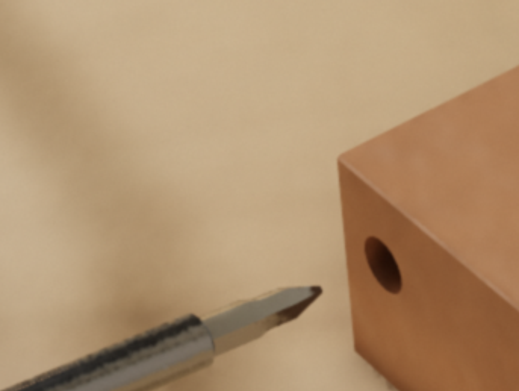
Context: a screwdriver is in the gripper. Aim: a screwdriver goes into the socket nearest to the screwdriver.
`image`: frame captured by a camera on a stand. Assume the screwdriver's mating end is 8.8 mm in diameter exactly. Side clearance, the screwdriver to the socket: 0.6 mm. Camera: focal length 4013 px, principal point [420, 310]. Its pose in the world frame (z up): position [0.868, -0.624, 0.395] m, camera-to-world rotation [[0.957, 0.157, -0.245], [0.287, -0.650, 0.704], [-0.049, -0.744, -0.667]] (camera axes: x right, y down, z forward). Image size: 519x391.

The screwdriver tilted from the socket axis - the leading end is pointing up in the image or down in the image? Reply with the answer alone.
Down
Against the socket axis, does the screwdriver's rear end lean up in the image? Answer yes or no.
Yes
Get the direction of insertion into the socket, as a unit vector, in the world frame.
[0.60, 0.80, 0.00]
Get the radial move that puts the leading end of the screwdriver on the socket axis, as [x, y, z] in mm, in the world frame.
[-2.0, 1.5, -4.2]
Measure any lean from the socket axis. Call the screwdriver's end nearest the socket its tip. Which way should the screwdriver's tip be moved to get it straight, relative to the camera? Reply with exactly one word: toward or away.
toward
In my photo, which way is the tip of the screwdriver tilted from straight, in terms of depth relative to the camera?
Away from the camera
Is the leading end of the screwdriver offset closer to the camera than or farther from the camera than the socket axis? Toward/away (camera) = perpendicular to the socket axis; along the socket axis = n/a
Closer
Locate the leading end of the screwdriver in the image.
[319, 289]
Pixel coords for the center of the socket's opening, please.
[383, 265]
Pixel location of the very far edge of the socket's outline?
[371, 271]
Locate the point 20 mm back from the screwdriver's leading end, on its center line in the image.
[210, 335]
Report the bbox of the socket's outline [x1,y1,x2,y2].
[364, 236, 401, 293]
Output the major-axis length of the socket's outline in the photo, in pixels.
64
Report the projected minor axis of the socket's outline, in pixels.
26
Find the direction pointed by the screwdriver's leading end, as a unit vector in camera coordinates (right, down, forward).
[0.81, -0.35, 0.47]
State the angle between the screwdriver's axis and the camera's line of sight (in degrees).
63
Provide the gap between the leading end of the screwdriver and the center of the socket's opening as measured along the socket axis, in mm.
13.4
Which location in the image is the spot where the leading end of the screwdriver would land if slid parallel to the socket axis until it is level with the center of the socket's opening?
[390, 252]
